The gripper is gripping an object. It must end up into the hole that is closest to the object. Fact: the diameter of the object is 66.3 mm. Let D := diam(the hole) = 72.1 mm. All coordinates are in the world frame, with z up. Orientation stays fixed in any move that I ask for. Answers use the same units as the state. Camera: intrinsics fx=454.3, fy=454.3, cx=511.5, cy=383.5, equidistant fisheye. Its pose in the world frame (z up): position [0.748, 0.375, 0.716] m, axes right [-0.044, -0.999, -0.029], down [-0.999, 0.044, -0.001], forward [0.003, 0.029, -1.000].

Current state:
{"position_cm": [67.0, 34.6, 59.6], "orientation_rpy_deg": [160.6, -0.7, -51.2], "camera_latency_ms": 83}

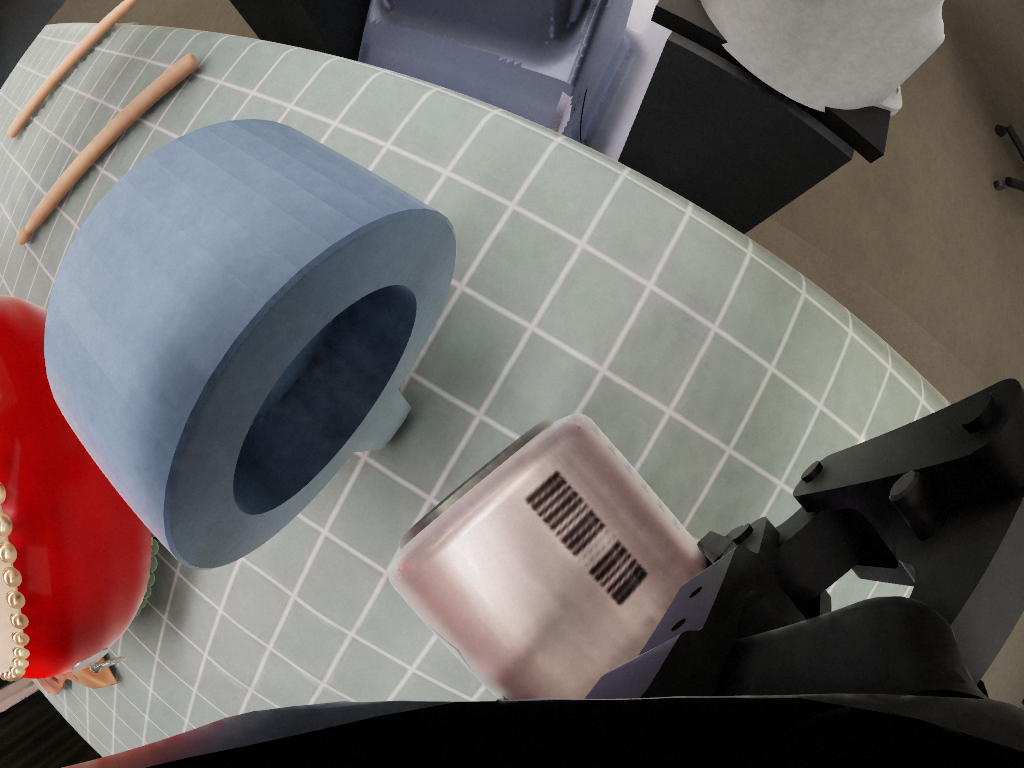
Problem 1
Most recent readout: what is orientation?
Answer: [160.6, -0.7, -51.2]
